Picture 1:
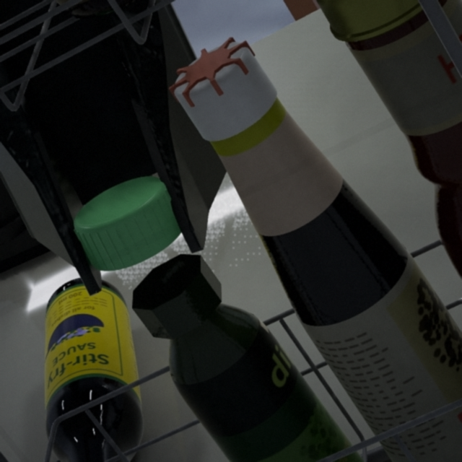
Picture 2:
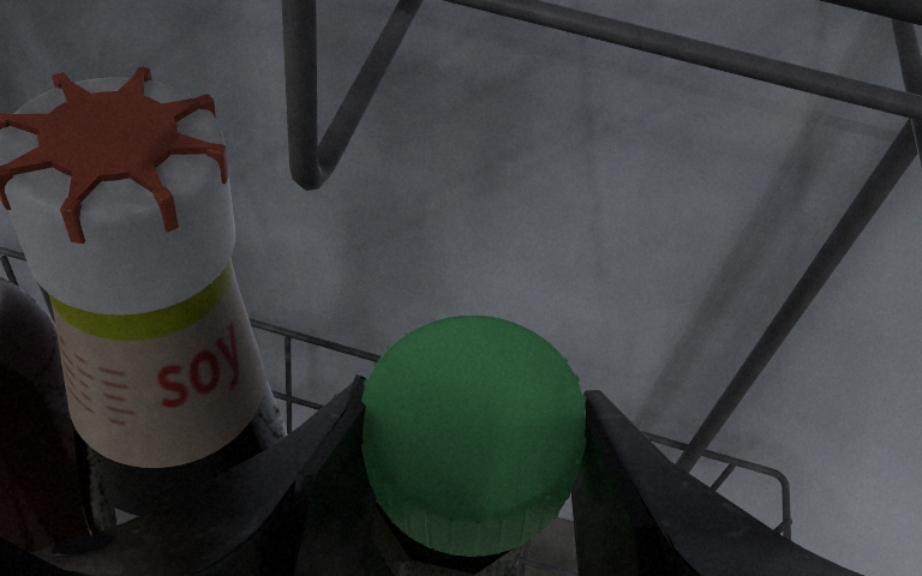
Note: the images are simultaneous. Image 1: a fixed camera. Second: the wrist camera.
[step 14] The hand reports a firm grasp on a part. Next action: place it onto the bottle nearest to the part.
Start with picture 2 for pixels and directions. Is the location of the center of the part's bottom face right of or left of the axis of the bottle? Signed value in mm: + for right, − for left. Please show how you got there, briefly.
Leading end at (471, 452), bottle at (457, 494)
Gap along the axis ≈ 18.0 mm
Pushed straight on, it lands at (457, 498)
Its miss has a component of 1.4 px right
Scale that way ≈ 5.21 px/mm
Offset = 1.4 / 5.21 = 0.3 mm
So: +0.3
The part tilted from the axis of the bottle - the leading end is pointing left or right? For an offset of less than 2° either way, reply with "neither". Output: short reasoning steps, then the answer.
Leading end at (471, 452)
10 mm back along its center line: (472, 427)
If it were straight, that would be at (479, 423)
The difference has a component of 6.3 px left
At about 6.07 px/mm, that's 6.3 / 6.07 = 1.0 mm
Its top leans asin(1.0 / 10) = 6° that way, so its leading end points right
So: Right
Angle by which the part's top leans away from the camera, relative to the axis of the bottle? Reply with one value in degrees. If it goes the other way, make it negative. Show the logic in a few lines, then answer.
If it were straight, the part would be seen about 30° from end-on
It's seen about 24° from end-on
Its top leans 30 - 24 = 6° towards the camera, so its leading end points away from the camera
So: -6
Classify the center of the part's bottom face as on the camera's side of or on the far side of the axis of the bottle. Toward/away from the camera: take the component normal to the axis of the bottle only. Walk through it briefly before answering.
Picture 2: leading end at (471, 452), bottle at (457, 494)
Picture 1: leading end at (138, 243), bottle at (165, 281)
Let g be the gap along the axis, d the offset away from picture 2's camera, and s the offset to the right in picture 2
s ≈ 0.3 mm
In picture 2 it looks 7.4 mm out along the axis: 0.45 g + 0.89 d = 7.4
In picture 1 it looks 16.6 mm out along the axis: 0.9 g - 0.4 d + 0.17 s = 16.6
Solving: g = 18.0 mm, d = -0.8 mm
So: Camera's side
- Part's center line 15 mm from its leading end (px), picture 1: (121, 208)
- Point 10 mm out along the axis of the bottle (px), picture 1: (151, 261)
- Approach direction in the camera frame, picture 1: [0.50, 0.75, 0.43]
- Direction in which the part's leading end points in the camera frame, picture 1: [0.40, 0.84, 0.37]
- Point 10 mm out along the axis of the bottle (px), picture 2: (464, 470)
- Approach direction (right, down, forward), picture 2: [-0.13, 0.64, 0.75]
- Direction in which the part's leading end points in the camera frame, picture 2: [-0.01, 0.59, 0.81]
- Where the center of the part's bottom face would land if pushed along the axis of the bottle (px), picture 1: (165, 280)
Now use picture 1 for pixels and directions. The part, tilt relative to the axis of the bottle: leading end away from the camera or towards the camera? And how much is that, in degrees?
Towards, 3°
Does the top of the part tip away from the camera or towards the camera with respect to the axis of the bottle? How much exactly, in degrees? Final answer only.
Away, 3°
